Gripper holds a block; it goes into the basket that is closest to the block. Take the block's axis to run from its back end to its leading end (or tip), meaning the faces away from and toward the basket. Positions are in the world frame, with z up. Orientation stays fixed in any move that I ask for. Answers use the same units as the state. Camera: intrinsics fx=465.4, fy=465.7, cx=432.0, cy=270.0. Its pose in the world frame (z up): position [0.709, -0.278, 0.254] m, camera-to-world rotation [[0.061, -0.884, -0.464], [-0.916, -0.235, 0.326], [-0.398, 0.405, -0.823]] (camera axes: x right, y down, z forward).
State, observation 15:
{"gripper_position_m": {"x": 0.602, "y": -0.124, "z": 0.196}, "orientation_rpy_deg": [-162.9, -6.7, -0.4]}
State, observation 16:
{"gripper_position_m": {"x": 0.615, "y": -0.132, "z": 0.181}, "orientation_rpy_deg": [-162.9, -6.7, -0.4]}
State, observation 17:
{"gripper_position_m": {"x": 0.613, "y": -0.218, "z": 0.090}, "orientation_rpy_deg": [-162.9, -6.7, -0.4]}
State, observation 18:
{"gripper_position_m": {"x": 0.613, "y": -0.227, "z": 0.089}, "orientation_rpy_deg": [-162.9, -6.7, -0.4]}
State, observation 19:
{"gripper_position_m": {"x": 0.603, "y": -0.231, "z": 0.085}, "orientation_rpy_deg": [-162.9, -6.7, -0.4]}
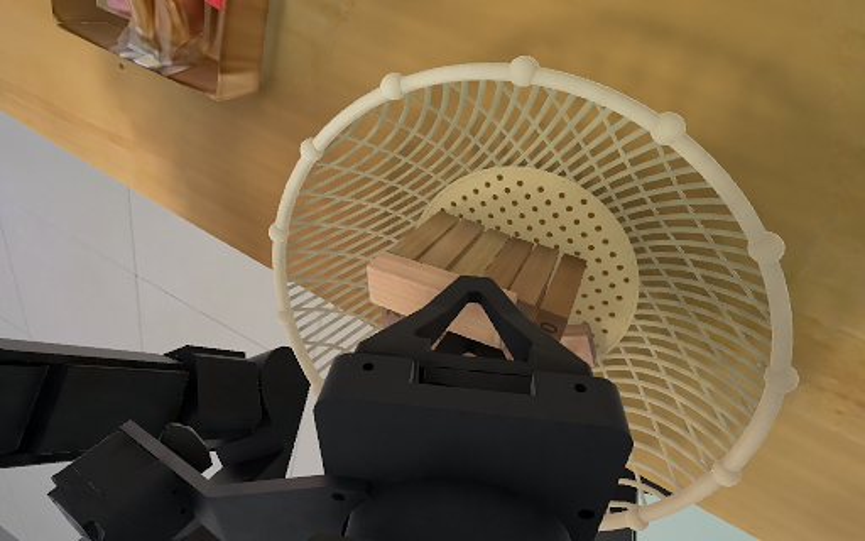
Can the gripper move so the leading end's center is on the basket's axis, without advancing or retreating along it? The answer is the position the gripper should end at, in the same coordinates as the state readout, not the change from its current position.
{"x": 0.575, "y": -0.247, "z": 0.085}
